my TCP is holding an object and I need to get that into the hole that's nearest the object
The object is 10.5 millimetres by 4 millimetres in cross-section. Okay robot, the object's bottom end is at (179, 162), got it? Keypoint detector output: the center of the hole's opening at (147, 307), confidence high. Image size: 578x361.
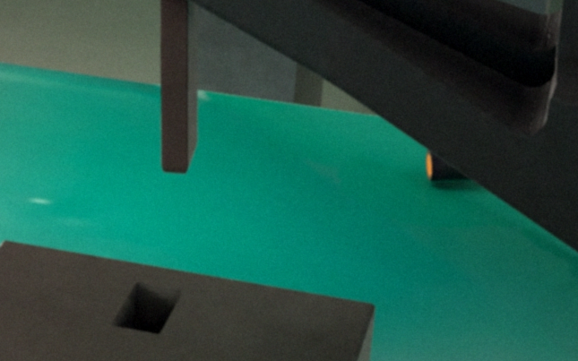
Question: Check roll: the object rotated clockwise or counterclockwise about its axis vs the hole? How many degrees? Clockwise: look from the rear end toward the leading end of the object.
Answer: 6° counterclockwise

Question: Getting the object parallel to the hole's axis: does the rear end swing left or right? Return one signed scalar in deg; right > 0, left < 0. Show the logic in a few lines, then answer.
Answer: Leading end at (179, 162)
20 mm back along its center line: (179, 37)
If it were straight, that would be at (185, 38)
The difference has a component of 6.1 px left
At about 6.9 px/mm, that's 6.1 / 6.9 = 0.9 mm
Its rear end leans asin(0.9 / 20) = 3° that way, so its leading end points right
Final answer: 3

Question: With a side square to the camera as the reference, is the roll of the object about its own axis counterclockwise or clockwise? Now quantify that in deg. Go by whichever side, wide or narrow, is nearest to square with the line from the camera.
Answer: 9° clockwise

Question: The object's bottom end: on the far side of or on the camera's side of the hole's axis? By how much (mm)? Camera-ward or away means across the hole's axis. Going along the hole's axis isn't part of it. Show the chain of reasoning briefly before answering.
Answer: Leading end at (179, 162), hole at (147, 307)
Gap along the axis ≈ 26.1 mm
Pushed straight in, it lands at (172, 312)
Its miss has a component of 4.0 px towards the camera
Scale that way ≈ 3.24 px/mm
Offset = 4.0 / 3.24 = 1.2 mm
Final answer: 1.2 mm to the camera's side

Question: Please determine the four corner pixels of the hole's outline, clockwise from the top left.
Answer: (136, 281), (184, 290), (159, 334), (110, 325)

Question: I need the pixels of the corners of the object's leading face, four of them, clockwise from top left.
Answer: (172, 147), (197, 149), (187, 178), (161, 176)

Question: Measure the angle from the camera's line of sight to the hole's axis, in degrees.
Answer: 60

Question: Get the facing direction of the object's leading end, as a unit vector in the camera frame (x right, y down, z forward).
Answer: [0.02, 0.91, 0.42]
